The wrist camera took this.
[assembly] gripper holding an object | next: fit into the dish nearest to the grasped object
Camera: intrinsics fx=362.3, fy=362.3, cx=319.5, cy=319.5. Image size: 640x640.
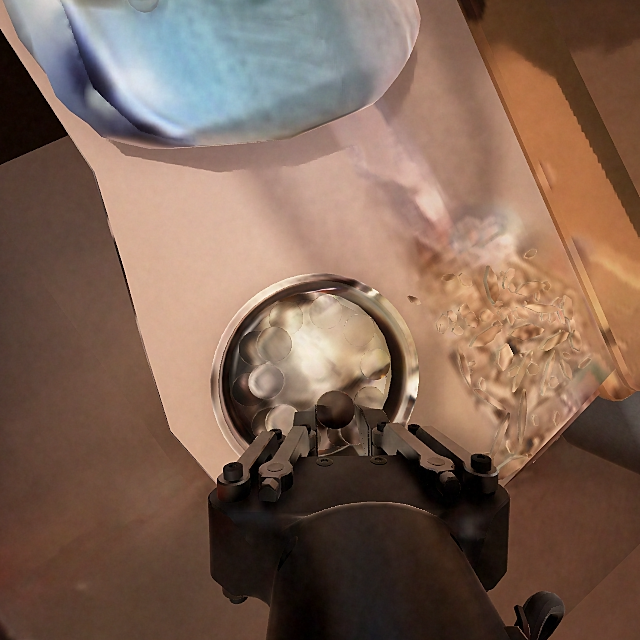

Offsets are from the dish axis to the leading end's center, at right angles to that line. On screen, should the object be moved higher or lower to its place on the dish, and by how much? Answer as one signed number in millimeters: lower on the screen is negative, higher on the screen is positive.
+12 mm

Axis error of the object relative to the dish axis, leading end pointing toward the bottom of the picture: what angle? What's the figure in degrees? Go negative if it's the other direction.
-2

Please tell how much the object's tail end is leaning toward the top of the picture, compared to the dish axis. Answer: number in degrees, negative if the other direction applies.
-2

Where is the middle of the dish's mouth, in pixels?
[321, 380]

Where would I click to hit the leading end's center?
[335, 409]

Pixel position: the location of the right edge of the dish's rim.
[412, 375]

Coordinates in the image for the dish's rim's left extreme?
[218, 386]

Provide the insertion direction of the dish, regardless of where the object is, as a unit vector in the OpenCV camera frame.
[-0.23, -0.05, 0.97]

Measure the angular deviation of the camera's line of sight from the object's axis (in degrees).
20

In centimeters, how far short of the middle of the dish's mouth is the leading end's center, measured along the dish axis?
2.6 cm

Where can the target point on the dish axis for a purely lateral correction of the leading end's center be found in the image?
[331, 389]

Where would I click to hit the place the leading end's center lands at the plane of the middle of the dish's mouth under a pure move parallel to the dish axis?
[324, 398]
